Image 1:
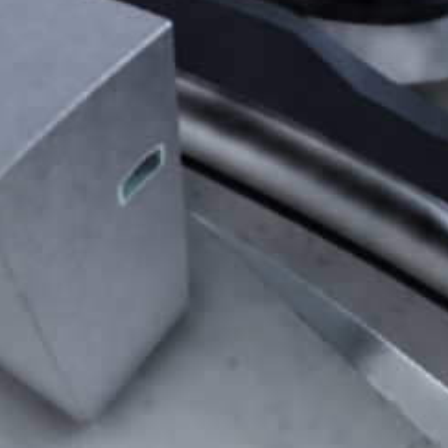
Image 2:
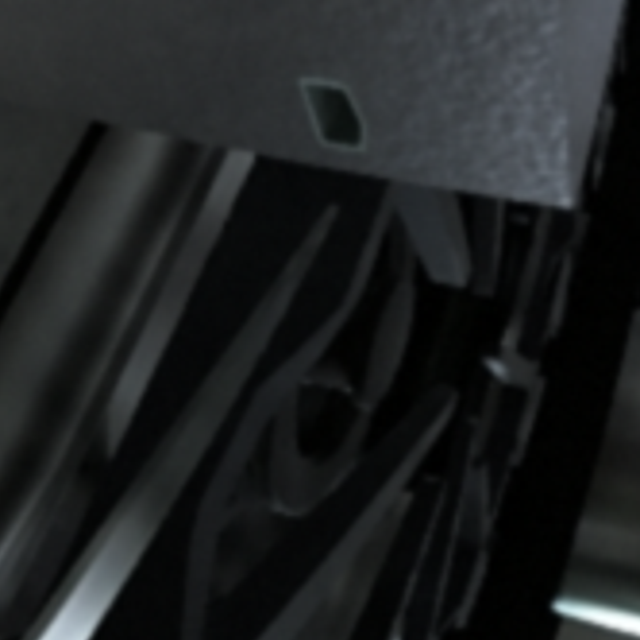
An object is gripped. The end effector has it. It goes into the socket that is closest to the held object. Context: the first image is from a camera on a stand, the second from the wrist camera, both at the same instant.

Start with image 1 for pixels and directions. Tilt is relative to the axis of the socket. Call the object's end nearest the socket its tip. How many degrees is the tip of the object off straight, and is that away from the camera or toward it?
3°, toward the camera

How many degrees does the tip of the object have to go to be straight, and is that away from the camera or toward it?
3°, away from the camera

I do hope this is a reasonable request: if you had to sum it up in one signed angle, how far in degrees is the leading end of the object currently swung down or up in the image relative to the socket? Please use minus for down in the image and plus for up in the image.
+6°

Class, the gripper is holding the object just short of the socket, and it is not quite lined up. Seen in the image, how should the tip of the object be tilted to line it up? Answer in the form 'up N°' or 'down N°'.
down 6°

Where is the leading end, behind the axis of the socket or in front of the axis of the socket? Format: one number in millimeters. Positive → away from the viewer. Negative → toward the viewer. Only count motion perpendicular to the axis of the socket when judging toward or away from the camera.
-7.4

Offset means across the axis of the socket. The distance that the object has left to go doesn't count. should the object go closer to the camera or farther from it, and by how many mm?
farther from the camera, 7.4 mm
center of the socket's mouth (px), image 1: [141, 172]
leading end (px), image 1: [188, 212]
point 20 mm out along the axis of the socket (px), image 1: [257, 236]
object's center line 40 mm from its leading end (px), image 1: [436, 406]
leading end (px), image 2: [334, 205]
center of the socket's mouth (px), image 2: [336, 116]
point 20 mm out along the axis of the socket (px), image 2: [256, 299]
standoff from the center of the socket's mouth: 12.4 mm
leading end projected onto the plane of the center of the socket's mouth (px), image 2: [382, 89]
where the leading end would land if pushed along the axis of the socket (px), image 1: [114, 171]

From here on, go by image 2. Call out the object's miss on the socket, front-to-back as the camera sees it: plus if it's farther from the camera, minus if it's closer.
-7.1 mm

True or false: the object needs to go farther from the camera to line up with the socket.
True
